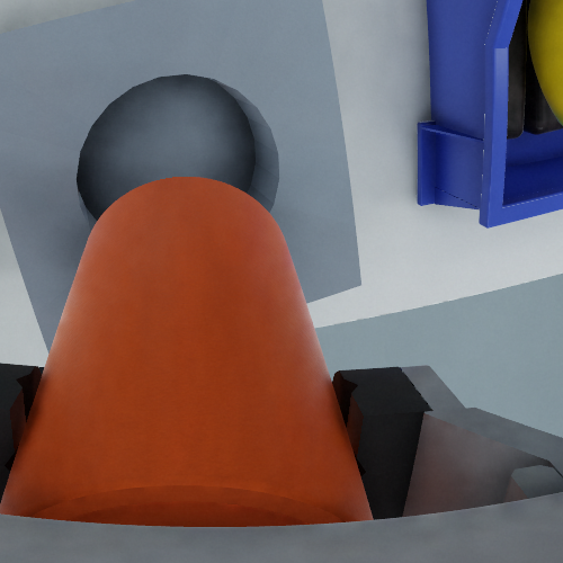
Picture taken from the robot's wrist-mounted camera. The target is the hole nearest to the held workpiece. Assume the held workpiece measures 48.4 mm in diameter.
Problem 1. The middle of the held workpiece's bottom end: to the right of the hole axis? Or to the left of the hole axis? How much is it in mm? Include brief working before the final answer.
Leading end at (186, 273), hole at (181, 179)
Gap along the axis ≈ 18.2 mm
Pushed straight in, it lands at (171, 246)
Its miss has a component of 9.5 px left
Scale that way ≈ 3.84 px/mm
Offset = 9.5 / 3.84 = 2.5 mm
=> 2.5 mm left
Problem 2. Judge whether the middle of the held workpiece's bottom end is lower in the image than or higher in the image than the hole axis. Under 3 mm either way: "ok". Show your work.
Leading end at (186, 273), hole at (181, 179)
Gap along the axis ≈ 18.2 mm
Pushed straight in, it lands at (171, 246)
Its miss has a component of 67.1 px toward the bottom of the picture
Scale that way ≈ 3.73 px/mm
Offset = 67.1 / 3.73 = 18.0 mm
=> lower
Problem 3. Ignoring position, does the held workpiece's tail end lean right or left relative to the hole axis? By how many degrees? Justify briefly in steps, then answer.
Leading end at (186, 273)
50 mm back along its center line: (185, 416)
If it were straight, that would be at (250, 391)
The difference has a component of 62.8 px left
At about 6.02 px/mm, that's 62.8 / 6.02 = 10.4 mm
Its tail end leans asin(10.4 / 50) = 12° that way, so its leading end points right
=> 12 degrees left
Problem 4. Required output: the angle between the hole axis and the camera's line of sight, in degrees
18
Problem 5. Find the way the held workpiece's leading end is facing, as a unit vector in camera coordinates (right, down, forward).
[0.02, -0.34, 0.94]
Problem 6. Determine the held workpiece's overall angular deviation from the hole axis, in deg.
13
